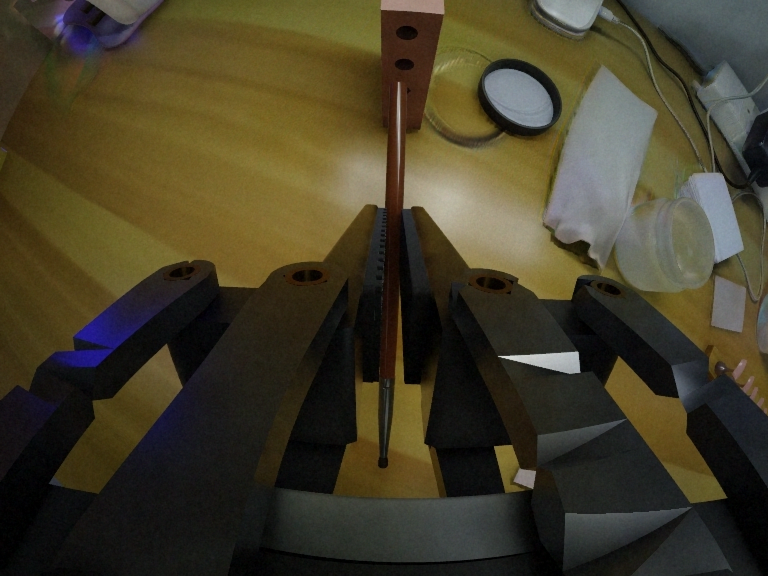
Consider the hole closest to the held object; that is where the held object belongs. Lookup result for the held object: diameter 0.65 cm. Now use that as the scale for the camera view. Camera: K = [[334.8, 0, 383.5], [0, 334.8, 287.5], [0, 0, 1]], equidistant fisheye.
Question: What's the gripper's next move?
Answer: Swing the held object's tail end 8° to the near side, pivoting on its leading end. Move the held object 1.9 mm right and 2.6 mm to the far side. Then slide it straight in.
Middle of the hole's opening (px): (404, 64)
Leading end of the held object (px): (398, 84)
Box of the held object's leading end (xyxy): [389, 80, 407, 88]
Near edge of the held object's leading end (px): (398, 80)
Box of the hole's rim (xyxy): [394, 58, 414, 70]
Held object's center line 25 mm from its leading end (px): (396, 144)
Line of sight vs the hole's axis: 50°
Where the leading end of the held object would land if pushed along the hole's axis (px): (399, 60)
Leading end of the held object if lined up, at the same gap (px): (403, 88)
